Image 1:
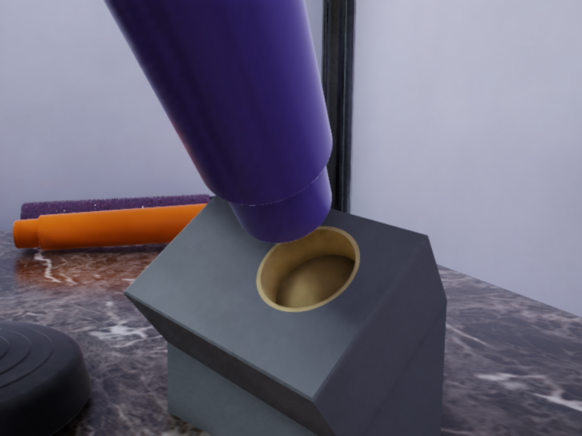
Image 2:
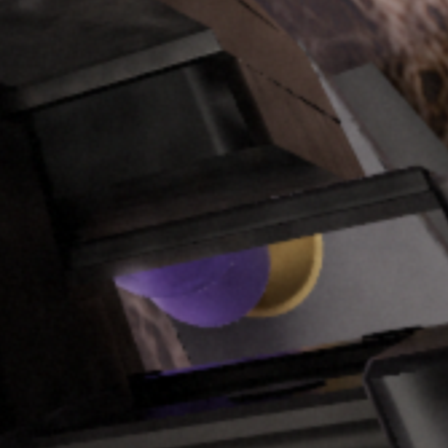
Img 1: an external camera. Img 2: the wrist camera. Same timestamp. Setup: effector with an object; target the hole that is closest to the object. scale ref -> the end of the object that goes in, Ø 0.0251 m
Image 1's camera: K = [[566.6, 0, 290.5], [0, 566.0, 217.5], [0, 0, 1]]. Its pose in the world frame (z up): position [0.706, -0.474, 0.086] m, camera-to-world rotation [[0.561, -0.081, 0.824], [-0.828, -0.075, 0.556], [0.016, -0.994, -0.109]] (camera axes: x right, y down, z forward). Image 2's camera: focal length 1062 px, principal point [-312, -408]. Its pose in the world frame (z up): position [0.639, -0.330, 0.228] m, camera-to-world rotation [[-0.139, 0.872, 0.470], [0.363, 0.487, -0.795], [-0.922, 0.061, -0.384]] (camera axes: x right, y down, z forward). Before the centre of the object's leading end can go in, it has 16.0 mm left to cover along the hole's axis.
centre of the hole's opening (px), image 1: [306, 266]
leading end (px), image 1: [284, 205]
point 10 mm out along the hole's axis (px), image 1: [293, 241]
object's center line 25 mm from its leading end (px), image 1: [260, 137]
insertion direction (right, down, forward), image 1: [0.35, 0.68, 0.64]
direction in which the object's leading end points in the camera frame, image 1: [0.21, 0.57, 0.79]
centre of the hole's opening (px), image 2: [238, 228]
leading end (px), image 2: [200, 253]
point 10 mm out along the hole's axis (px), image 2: [223, 218]
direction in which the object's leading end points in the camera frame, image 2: [0.58, 0.70, 0.41]
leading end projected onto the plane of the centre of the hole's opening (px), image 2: [226, 268]
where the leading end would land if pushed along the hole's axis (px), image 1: [305, 246]

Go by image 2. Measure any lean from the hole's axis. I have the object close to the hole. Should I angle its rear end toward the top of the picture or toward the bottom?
Bottom

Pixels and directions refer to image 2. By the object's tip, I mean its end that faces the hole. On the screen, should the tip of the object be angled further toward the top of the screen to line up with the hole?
Yes

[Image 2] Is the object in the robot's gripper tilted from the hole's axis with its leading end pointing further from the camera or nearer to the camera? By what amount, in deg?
9° nearer

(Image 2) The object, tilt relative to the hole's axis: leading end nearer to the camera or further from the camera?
nearer
